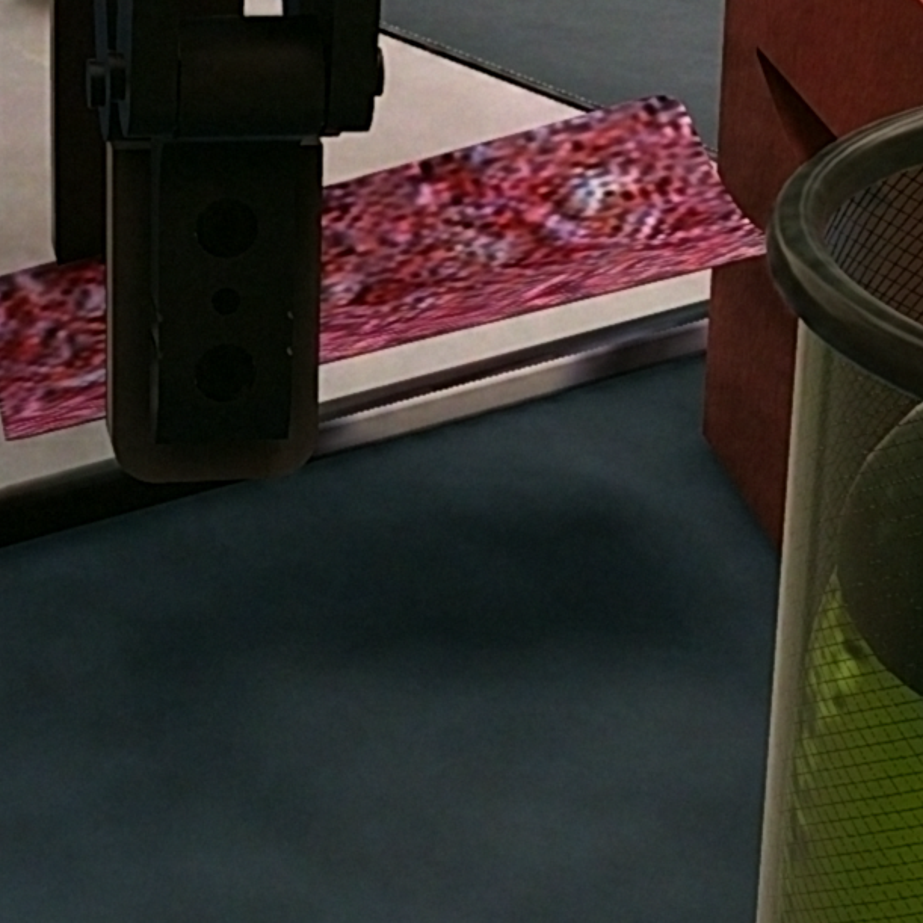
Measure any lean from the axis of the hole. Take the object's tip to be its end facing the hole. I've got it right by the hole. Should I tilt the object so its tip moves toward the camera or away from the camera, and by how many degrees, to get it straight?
Tip away from the camera, 4.9°

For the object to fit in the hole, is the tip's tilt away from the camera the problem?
No

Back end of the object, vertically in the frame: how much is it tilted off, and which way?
12.3°, down

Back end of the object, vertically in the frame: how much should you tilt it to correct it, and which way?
12.3°, up

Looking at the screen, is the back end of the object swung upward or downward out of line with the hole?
downward

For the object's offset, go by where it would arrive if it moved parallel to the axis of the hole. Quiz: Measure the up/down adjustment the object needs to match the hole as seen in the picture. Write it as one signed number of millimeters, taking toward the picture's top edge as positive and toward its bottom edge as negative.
+3.5 mm

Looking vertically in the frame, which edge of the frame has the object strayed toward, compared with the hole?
The bottom edge

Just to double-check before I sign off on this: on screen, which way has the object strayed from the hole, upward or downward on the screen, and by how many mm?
Downward, 3.5 mm
